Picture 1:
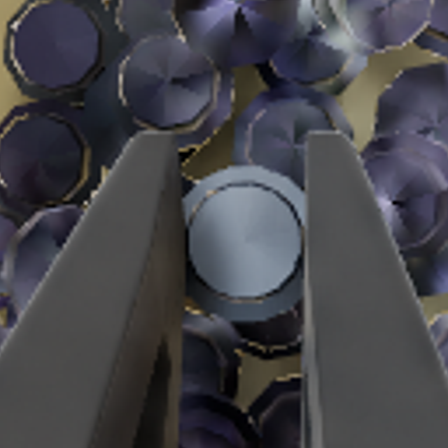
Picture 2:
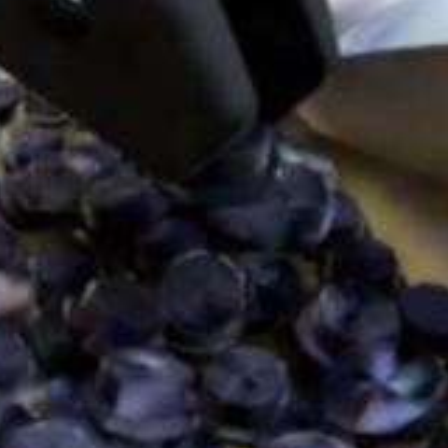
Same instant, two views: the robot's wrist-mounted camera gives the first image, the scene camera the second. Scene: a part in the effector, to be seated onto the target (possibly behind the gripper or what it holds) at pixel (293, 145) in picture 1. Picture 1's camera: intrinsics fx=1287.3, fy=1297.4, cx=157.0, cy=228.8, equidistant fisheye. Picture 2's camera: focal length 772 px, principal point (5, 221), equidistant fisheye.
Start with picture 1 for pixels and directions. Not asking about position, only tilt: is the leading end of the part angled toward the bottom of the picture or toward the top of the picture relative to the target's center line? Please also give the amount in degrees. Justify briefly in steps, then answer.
Leading end at (246, 244)
10 mm back along its center line: (242, 237)
If it were straight, that would be at (241, 254)
The difference has a component of 16.8 px toward the top of the picture
At about 12.99 px/mm, that's 16.8 / 12.99 = 1.3 mm
Its tail end leans asin(1.3 / 10) = 7° that way, so its leading end points toward the bottom of the picture
Answer: Down, 7 deg

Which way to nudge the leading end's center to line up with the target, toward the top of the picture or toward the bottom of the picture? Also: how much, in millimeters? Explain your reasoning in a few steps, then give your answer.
Leading end at (246, 244), target at (293, 145)
Gap along the axis ≈ 21.9 mm
Pushed straight on, it lands at (253, 229)
Its miss has a component of 83.8 px toward the bottom of the picture
Scale that way ≈ 9.89 px/mm
Offset = 83.8 / 9.89 = 8.5 mm
Answer: Up, 8.5 mm
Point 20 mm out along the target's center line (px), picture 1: (293, 144)
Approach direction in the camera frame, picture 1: [0.10, -0.06, 0.99]
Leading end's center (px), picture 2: (216, 165)
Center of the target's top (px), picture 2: (244, 374)
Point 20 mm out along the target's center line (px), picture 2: (254, 232)
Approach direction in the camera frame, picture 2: [0.16, 0.80, 0.58]
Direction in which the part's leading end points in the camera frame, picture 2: [0.08, 0.74, 0.67]
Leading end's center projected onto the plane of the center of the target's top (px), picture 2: (214, 319)

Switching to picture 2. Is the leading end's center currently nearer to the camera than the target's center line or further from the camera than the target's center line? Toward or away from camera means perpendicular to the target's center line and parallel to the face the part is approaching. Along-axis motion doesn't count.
Further

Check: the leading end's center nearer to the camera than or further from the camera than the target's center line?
Further
